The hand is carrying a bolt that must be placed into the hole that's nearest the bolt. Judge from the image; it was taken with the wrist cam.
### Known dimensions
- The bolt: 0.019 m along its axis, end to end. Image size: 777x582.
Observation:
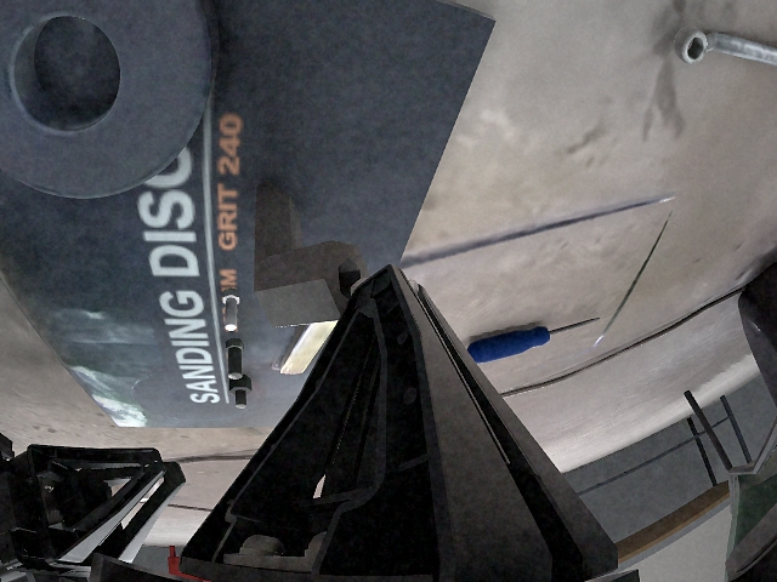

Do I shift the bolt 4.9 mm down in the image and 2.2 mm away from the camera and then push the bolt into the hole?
Not yet. That move goes the wrong way. Swing the bolt's rear end 15° away from the camera, pivoting on its leading end. Move the bolt 4.9 mm up in the image and 2.2 mm away from the camera. Then push it straight in.
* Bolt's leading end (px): (360, 295)
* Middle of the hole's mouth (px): (350, 280)
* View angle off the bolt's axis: 44°
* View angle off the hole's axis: 58°
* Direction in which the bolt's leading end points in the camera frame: [-0.74, 0.10, 0.67]
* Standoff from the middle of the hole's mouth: 3.9 mm
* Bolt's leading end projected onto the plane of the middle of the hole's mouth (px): (349, 297)
